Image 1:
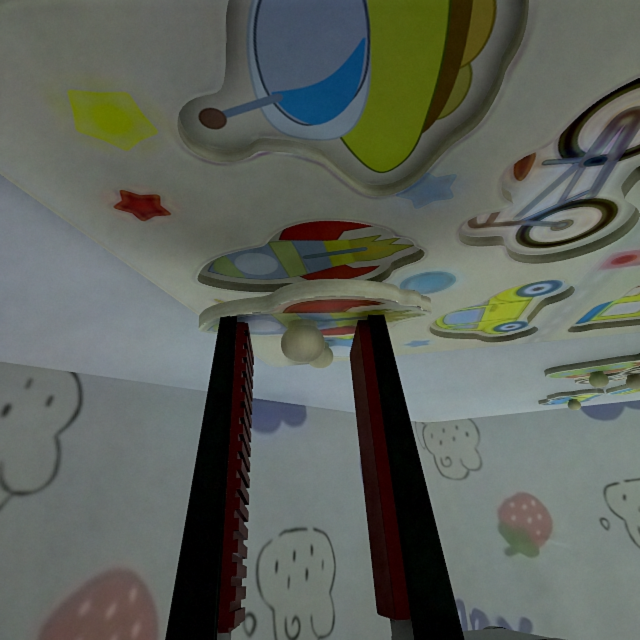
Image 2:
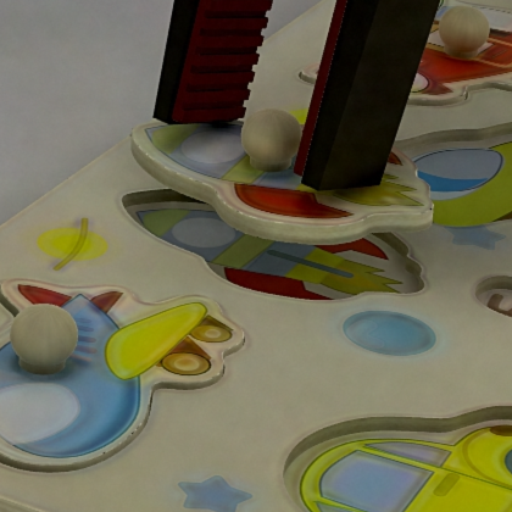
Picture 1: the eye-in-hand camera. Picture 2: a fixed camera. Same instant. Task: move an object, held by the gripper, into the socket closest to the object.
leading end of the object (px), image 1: (312, 307)
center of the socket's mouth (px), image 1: (308, 266)
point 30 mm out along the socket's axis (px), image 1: (312, 359)
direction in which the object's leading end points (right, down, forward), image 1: [-0.03, -0.97, 0.26]
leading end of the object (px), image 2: (283, 183)
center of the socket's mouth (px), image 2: (275, 240)
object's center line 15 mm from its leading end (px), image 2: (286, 121)
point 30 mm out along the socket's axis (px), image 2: (289, 113)
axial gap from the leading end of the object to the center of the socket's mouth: 13.8 mm
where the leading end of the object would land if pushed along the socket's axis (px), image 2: (277, 241)
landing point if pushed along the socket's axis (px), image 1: (310, 266)
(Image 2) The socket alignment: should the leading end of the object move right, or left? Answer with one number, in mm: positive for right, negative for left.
-0.5
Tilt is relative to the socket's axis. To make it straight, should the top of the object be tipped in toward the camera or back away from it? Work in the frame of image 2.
It should be tipped 4 degrees back away from the camera.
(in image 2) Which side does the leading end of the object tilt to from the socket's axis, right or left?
right
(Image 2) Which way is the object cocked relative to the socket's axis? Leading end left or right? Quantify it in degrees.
right, 3°
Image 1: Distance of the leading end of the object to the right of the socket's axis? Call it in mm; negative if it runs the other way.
0.6
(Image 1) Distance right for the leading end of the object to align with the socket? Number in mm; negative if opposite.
-0.6
